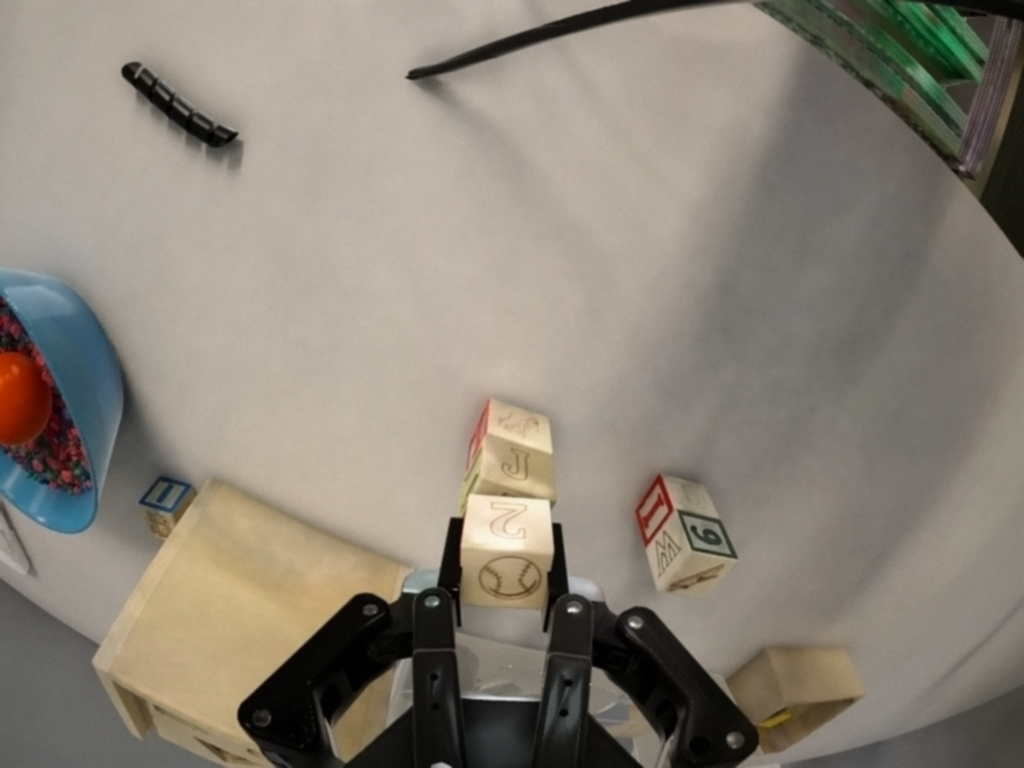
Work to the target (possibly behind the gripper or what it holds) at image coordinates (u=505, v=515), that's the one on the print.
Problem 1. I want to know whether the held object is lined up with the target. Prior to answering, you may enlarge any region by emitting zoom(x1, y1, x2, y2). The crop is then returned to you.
zoom(400, 410, 580, 590)
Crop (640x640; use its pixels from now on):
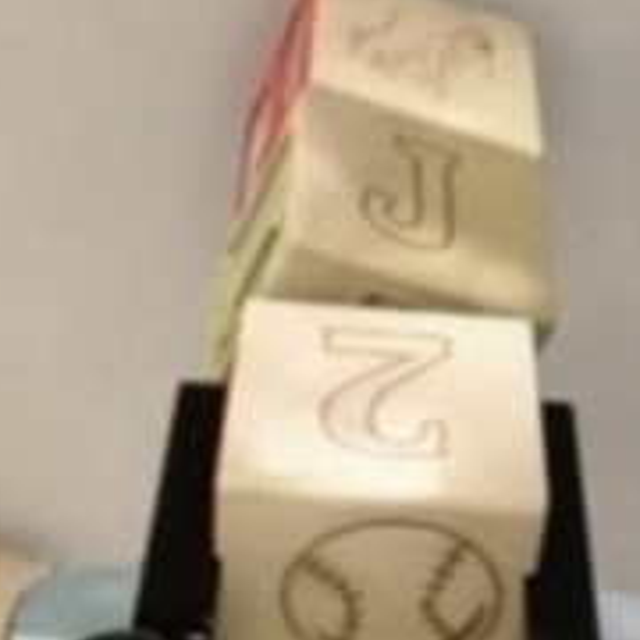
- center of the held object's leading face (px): (377, 414)
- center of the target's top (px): (374, 375)
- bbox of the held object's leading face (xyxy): [234, 291, 533, 522]
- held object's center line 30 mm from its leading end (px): (370, 607)
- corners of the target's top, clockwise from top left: (290, 235), (562, 322), (449, 496), (196, 421)
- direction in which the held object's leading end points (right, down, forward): [0.01, -0.37, 0.93]
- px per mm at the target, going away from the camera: 6.5
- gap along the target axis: 4 mm
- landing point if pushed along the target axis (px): (378, 389)
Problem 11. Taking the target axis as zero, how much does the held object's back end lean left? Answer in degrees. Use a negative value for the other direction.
1
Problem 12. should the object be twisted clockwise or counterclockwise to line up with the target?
clockwise
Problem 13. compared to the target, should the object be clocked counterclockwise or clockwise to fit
clockwise
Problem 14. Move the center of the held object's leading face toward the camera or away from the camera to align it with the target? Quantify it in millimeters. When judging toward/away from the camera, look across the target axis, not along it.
toward, 2 mm
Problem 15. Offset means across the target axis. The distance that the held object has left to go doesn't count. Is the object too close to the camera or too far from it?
Too far
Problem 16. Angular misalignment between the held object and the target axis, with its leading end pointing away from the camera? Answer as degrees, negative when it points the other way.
6
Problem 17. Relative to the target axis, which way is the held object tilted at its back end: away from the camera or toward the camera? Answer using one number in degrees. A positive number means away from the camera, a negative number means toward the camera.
-6
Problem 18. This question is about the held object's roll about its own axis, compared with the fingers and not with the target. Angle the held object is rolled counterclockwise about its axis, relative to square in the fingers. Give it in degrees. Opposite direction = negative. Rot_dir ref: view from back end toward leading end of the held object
-2
